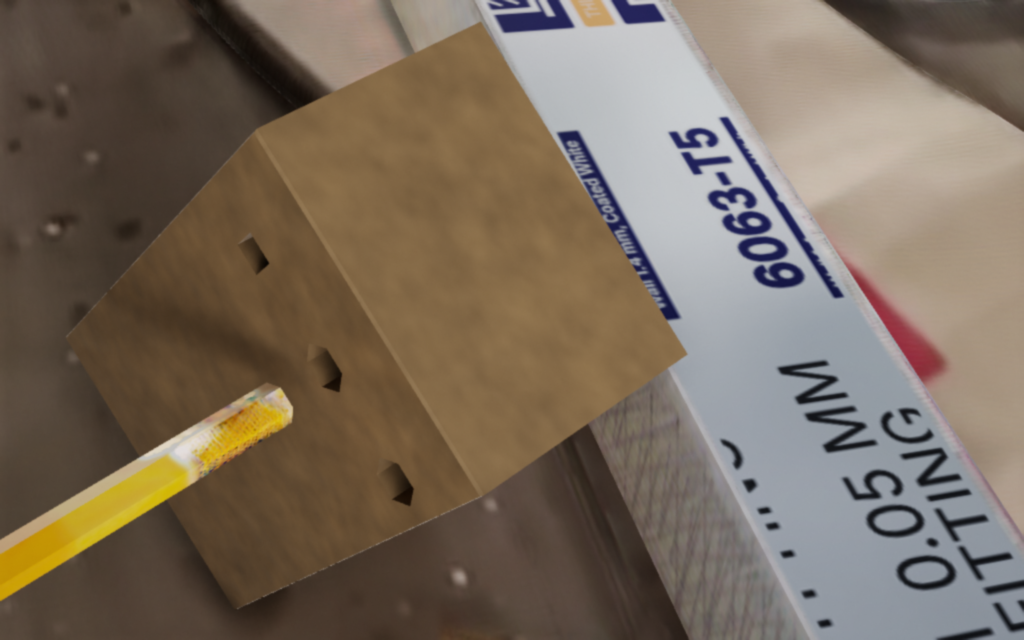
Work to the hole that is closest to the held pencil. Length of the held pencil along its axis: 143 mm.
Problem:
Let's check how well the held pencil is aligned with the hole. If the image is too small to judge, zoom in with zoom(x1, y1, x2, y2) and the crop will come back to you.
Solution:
zoom(130, 270, 370, 510)
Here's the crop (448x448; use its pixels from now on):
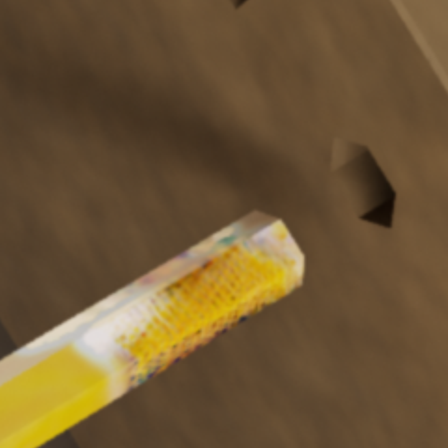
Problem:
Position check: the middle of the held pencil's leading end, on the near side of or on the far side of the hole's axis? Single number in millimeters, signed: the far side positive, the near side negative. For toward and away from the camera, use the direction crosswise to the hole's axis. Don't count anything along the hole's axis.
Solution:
+4.2
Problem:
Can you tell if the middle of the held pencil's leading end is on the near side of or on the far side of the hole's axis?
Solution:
Far side
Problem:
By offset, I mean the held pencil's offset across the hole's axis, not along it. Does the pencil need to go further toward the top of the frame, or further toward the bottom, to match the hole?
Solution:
Further toward the top
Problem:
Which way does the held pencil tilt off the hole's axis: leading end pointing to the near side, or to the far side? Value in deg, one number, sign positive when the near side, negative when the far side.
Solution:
+1
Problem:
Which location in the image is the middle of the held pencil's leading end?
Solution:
[278, 247]
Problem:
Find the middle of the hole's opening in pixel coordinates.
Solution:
[362, 182]
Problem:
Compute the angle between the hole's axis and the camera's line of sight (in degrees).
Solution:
62
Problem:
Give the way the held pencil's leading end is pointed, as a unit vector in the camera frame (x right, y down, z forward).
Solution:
[0.71, -0.44, 0.55]
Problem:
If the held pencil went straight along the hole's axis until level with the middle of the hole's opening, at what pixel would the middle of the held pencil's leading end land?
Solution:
[351, 204]
